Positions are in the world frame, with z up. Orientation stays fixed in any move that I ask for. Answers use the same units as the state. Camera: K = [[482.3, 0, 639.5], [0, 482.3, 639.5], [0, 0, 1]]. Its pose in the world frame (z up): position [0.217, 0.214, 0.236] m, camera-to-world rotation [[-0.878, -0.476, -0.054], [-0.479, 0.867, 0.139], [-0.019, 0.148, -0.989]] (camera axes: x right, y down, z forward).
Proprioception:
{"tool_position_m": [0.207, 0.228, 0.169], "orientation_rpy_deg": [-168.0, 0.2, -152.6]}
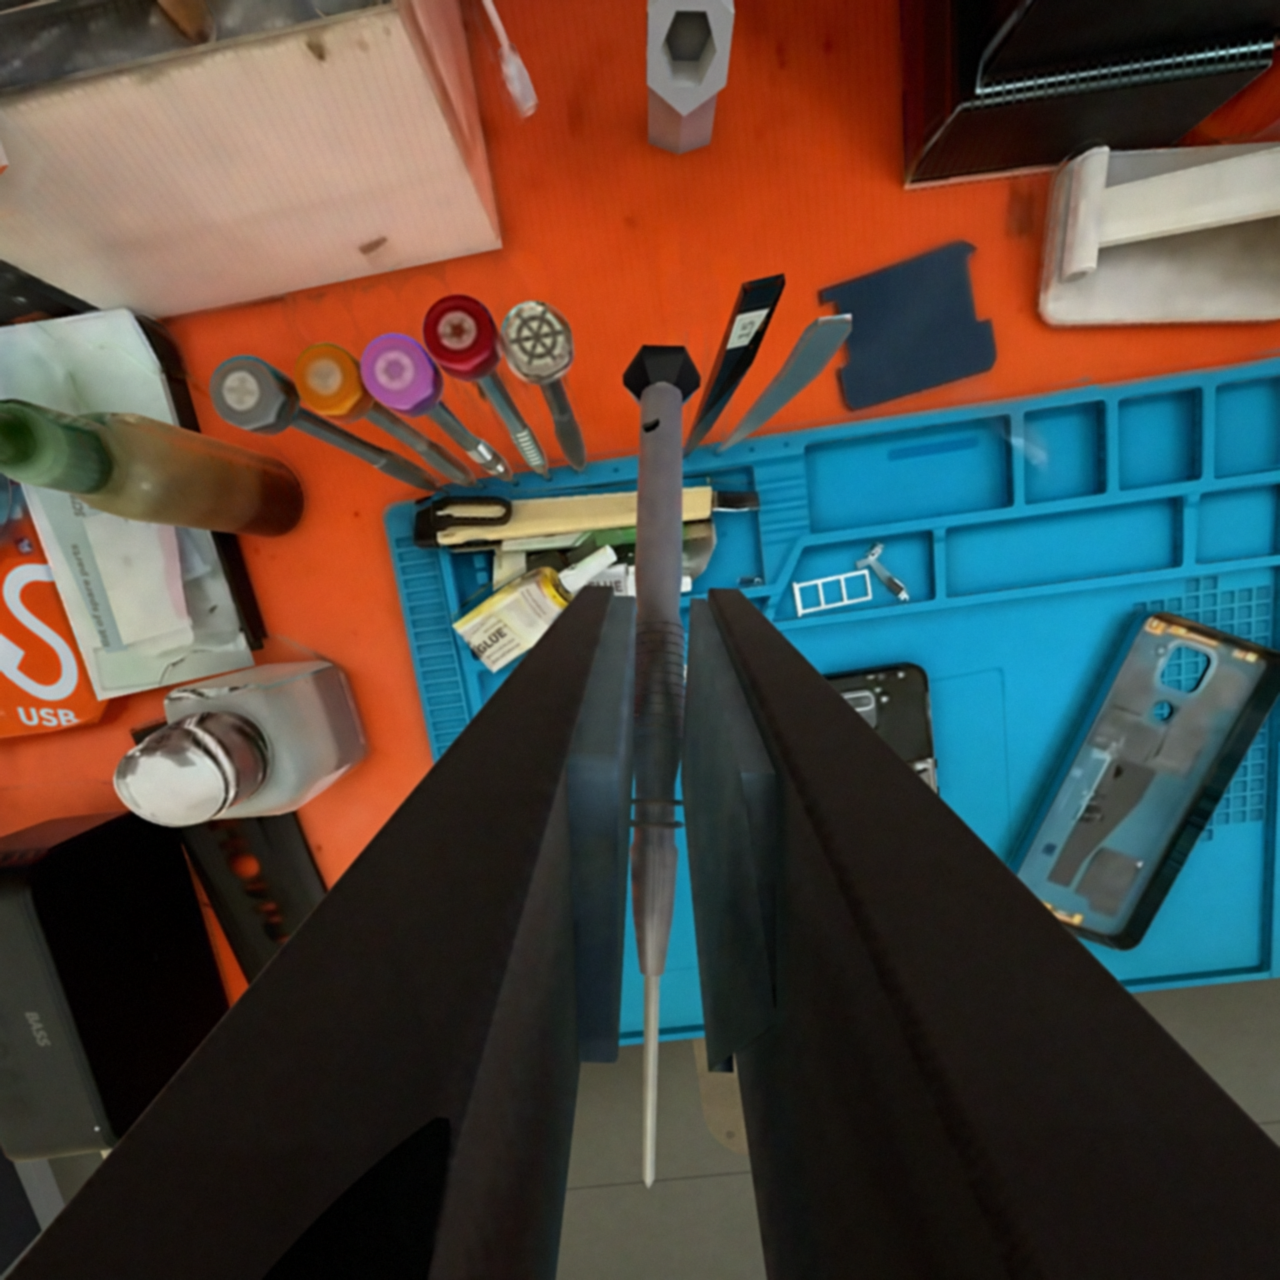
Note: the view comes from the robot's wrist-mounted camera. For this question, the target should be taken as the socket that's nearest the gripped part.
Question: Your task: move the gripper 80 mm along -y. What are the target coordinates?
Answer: [0.207, 0.148, 0.169]
